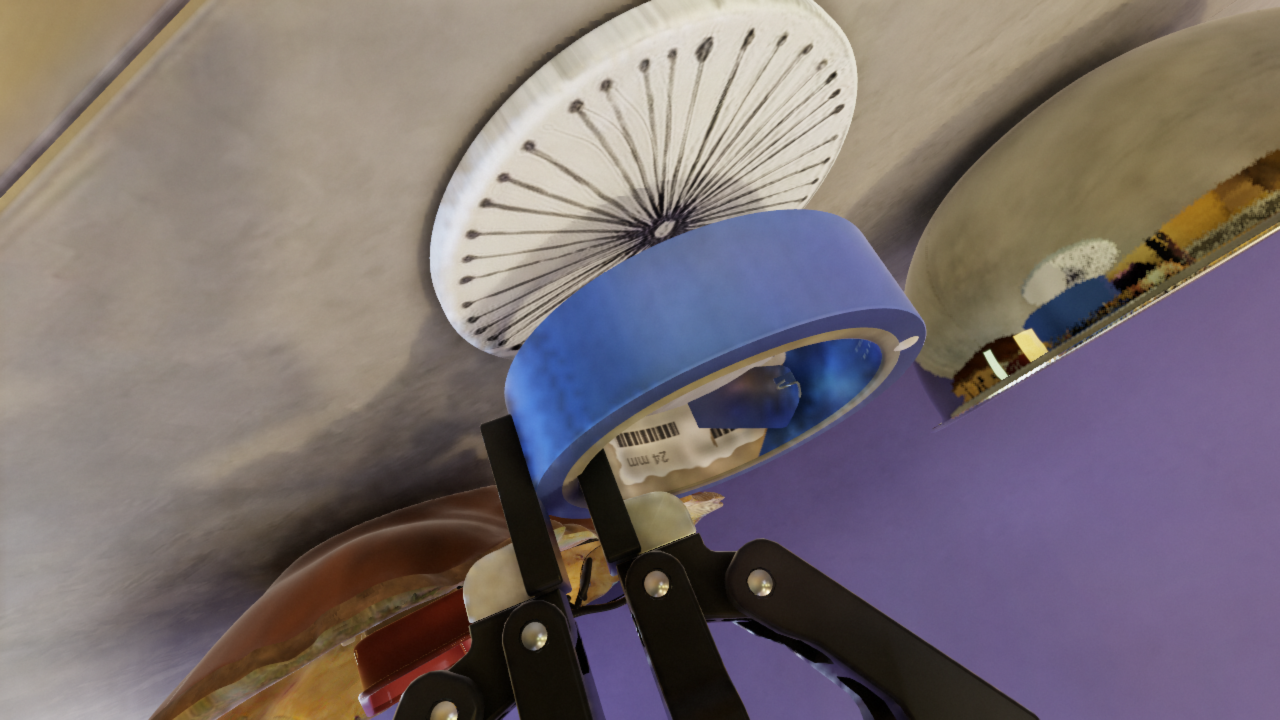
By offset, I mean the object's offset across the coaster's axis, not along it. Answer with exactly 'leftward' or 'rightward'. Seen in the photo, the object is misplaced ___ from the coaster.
leftward
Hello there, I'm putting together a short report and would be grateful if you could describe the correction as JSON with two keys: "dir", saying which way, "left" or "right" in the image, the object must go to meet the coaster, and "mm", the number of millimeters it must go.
{"dir": "right", "mm": 10}
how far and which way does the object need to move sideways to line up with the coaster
10 mm right
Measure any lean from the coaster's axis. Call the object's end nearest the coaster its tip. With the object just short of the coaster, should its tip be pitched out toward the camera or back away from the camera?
Out toward the camera
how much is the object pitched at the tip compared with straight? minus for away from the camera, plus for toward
-6.4°
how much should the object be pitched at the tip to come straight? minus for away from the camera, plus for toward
+6.4°
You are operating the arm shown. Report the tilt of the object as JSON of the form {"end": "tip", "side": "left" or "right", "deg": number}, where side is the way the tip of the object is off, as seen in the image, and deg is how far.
{"end": "tip", "side": "right", "deg": 6.4}
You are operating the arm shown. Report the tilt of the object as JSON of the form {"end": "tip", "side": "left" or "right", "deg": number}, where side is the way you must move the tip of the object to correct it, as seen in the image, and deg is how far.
{"end": "tip", "side": "left", "deg": 6.4}
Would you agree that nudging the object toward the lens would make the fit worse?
No
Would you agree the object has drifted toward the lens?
No
